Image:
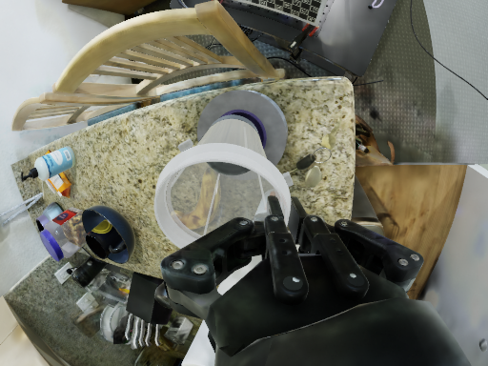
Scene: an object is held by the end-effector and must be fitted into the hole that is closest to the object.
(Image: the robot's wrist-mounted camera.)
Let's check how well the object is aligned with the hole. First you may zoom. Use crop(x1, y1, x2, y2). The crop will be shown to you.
crop(110, 80, 330, 300)
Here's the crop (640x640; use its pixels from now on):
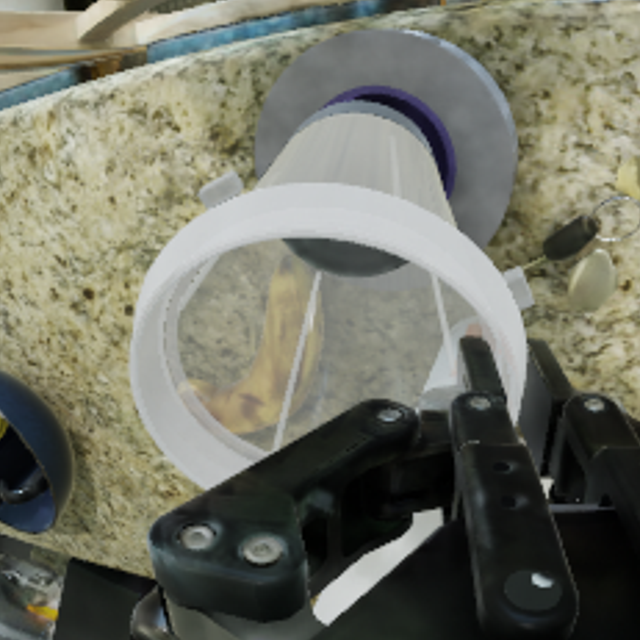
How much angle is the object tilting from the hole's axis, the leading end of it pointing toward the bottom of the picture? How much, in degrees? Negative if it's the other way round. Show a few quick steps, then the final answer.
Leading end at (359, 174)
50 mm back along its center line: (351, 219)
If it were straight, that would be at (319, 202)
The difference has a component of 16.8 px toward the bottom of the picture
At about 2.46 px/mm, that's 16.8 / 2.46 = 6.8 mm
Its tail end leans asin(6.8 / 50) = 8° that way, so its leading end points toward the top of the picture
So: -8
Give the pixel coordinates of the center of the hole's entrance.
(376, 165)
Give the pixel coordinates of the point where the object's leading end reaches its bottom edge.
(360, 241)
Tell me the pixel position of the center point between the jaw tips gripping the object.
(500, 371)
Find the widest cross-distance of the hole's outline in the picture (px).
144
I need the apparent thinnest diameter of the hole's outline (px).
135
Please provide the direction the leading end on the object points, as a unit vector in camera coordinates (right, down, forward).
[0.01, -0.53, 0.85]
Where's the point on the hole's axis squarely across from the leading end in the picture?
(354, 181)
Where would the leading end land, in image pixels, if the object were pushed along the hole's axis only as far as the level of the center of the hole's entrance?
(380, 159)
